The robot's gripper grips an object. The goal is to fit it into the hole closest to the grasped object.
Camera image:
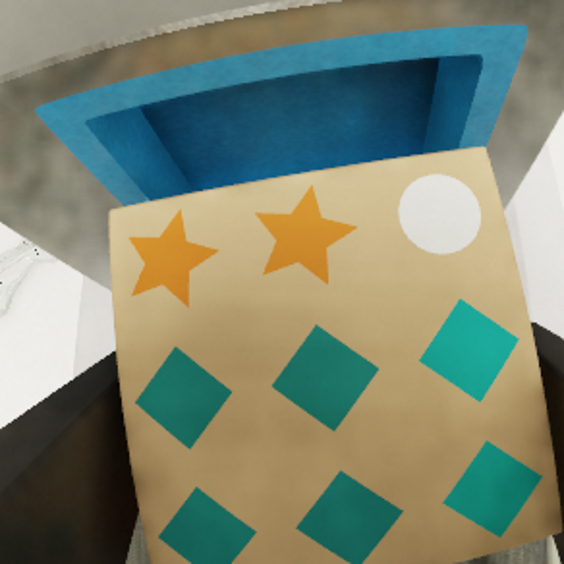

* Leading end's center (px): [308, 228]
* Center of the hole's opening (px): [301, 179]
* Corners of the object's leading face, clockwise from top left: [106, 203], [488, 140], [427, 244], [206, 279]
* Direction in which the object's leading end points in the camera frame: [-0.16, -0.95, 0.26]
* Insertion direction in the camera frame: [-0.14, -0.93, 0.35]
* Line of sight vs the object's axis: 72 degrees
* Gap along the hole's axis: 7 mm
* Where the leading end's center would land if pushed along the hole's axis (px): [304, 196]
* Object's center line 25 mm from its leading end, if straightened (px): [325, 354]
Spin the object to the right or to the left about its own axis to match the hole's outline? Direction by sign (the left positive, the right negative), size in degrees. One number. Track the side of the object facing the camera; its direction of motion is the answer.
1
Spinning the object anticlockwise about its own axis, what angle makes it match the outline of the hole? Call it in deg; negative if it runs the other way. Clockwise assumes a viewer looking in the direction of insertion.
1
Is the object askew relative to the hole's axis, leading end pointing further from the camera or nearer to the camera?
Nearer
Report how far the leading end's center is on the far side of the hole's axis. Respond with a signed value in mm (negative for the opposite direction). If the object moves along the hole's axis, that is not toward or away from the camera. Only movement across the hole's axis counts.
7
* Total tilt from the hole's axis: 5 degrees
